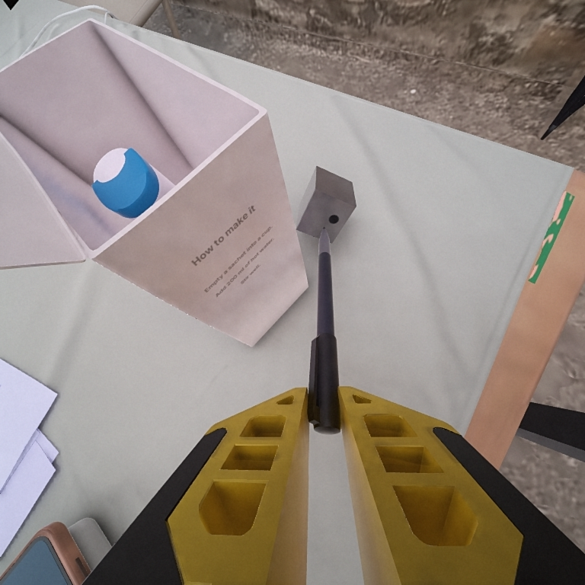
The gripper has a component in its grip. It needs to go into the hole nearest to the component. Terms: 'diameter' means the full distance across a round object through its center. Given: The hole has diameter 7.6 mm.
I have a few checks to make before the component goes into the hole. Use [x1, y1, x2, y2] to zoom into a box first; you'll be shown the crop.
[300, 190, 400, 290]
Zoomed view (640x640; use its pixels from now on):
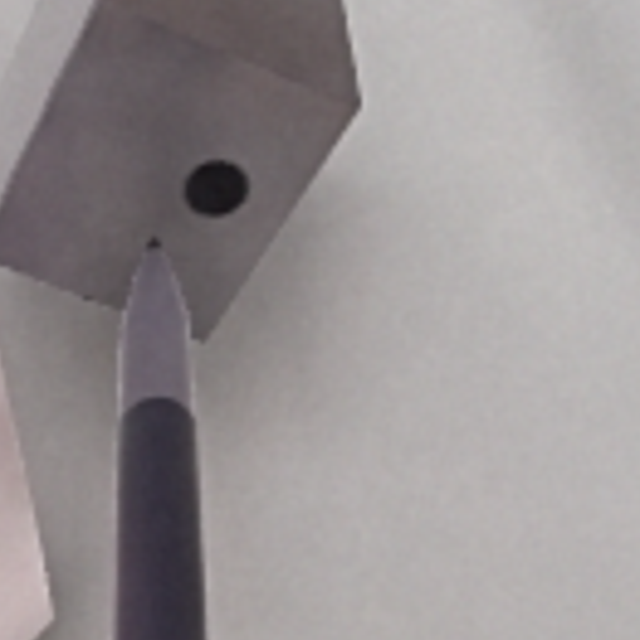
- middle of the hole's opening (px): (216, 189)
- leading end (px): (153, 238)
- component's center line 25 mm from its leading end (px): (154, 345)
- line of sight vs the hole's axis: 32 degrees
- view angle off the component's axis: 29 degrees
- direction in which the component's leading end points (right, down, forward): [0.09, -0.70, 0.71]
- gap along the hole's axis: 1.2 mm
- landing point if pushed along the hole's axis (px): (153, 233)
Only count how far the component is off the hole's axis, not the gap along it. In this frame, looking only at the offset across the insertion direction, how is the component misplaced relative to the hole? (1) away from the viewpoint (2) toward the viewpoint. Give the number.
1
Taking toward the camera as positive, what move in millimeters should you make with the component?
5.8 mm
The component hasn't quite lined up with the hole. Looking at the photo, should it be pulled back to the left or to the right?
It should be pulled back to the right.
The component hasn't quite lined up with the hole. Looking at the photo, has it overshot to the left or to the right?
It has overshot to the left.
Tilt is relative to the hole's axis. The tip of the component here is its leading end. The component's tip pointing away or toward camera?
away
